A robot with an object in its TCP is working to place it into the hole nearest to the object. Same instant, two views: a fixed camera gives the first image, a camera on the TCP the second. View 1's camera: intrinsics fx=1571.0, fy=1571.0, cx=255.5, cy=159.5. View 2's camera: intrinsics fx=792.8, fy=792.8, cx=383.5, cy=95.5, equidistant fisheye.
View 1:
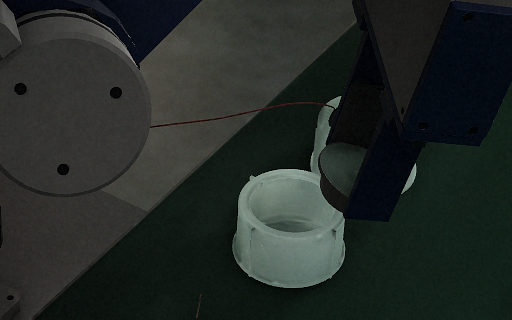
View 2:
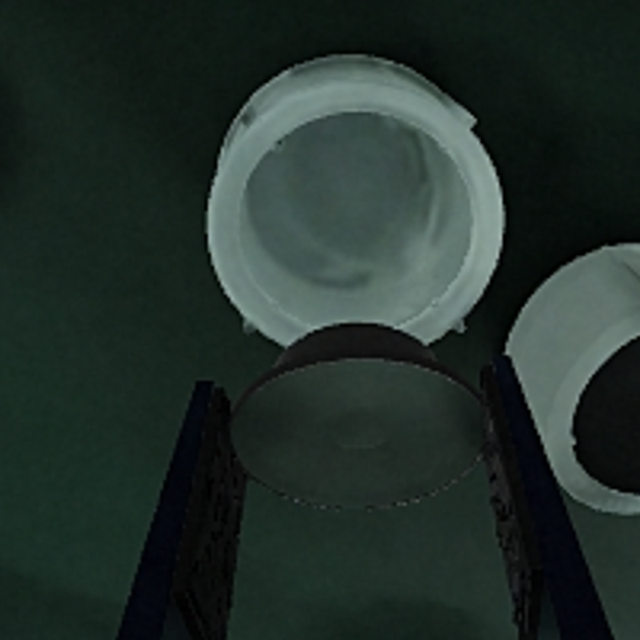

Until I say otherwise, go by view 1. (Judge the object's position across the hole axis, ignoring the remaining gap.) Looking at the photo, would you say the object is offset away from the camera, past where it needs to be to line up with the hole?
Yes
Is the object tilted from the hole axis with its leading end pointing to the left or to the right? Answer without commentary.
left
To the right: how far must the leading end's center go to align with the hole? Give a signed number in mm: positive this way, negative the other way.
-30.1
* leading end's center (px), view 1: (345, 197)
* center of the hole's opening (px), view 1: (292, 202)
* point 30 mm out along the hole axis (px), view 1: (295, 163)
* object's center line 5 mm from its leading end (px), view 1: (348, 191)
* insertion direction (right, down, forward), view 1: [-0.05, 0.77, 0.64]
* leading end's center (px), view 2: (356, 371)
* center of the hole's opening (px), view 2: (357, 230)
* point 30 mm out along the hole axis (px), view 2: (366, 281)
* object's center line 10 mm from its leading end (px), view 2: (357, 407)
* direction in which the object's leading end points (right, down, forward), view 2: [-0.06, -0.48, 0.88]
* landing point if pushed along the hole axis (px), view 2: (354, 360)
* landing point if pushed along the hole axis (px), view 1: (344, 204)
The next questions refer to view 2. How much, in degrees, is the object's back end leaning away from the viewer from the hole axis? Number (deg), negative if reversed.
20.9
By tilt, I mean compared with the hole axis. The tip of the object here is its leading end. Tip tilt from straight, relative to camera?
20.9° toward the camera.
